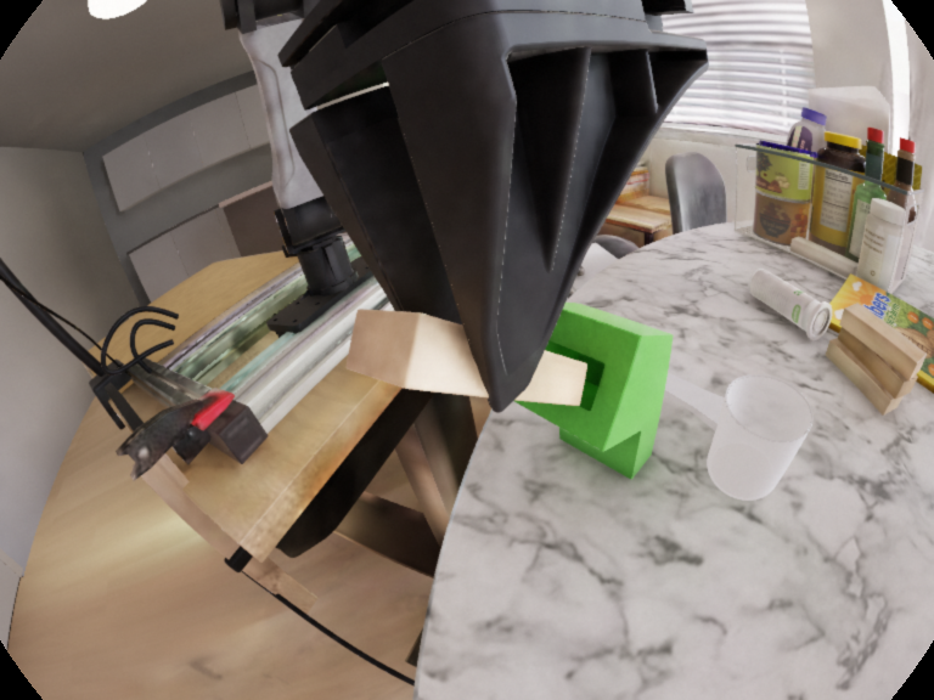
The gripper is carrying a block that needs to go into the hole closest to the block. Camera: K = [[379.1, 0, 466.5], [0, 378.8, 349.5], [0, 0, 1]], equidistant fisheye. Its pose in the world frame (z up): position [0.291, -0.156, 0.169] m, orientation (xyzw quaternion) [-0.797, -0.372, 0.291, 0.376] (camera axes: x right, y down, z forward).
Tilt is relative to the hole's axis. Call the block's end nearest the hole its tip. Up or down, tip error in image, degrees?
Down 10°
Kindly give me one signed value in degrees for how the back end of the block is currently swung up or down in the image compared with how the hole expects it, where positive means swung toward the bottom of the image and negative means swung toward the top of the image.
-10°
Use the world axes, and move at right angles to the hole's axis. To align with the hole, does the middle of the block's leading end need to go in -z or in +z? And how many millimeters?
+z, 0.1 mm
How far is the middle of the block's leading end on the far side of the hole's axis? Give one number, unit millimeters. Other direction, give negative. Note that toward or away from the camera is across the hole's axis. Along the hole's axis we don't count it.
-1.9
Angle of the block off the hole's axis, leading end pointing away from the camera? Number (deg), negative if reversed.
7
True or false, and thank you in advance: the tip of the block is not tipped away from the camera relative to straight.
False
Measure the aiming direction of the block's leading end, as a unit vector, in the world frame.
[-0.10, 0.75, -0.65]
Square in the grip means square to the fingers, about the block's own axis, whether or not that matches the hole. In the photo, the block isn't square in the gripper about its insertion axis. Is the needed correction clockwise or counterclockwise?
Clockwise
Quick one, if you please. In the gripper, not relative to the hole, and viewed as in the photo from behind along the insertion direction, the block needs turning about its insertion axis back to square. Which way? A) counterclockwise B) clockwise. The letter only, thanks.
B
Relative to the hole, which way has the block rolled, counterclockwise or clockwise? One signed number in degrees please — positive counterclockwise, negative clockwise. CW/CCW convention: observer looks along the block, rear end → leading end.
13
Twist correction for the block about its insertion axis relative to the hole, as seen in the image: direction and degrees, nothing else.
clockwise 13°
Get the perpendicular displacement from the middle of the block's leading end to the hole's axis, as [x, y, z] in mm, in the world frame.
[-2.2, -0.2, 0.1]
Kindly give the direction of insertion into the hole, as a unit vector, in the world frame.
[-0.10, 0.88, -0.47]
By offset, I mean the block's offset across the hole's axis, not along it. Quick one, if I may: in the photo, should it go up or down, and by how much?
Up, 1.1 mm
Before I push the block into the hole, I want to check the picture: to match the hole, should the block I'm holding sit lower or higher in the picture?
higher
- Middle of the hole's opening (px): [566, 373]
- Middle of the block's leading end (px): [554, 379]
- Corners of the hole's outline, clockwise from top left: [543, 338], [605, 363], [590, 412], [532, 382]
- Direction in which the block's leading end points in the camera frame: [0.67, 0.16, 0.72]
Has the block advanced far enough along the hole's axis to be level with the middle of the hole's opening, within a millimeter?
No
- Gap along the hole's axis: 11.6 mm
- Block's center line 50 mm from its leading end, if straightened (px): [444, 397]
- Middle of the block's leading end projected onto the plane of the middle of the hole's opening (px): [571, 376]
